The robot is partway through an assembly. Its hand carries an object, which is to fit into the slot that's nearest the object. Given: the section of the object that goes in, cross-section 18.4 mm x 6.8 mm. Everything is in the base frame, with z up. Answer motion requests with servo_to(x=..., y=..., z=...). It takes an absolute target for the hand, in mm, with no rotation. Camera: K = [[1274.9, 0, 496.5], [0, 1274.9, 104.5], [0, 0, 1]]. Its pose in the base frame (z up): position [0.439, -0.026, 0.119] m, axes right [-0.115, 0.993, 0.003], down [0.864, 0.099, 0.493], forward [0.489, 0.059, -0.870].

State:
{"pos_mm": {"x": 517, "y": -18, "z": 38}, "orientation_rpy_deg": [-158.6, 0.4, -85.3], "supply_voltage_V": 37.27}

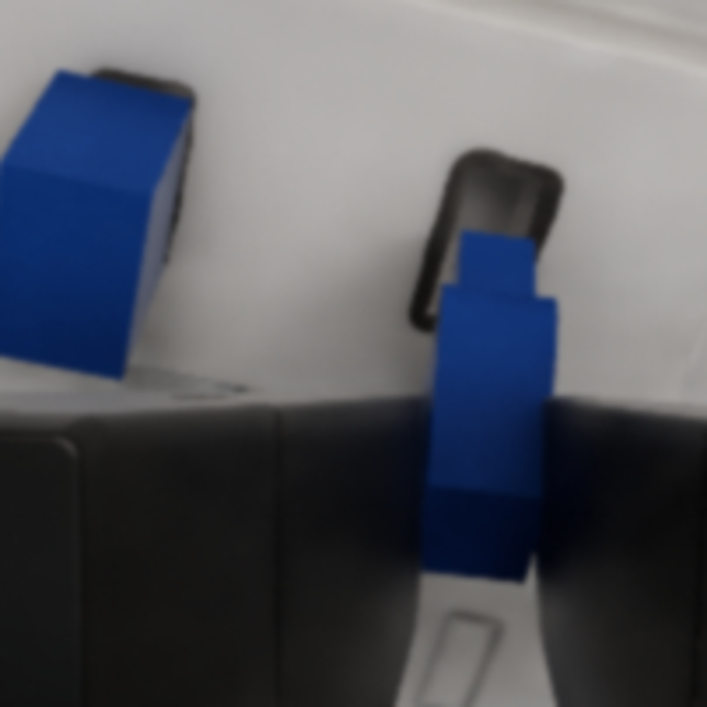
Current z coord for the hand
38 mm
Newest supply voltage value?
37.27 V
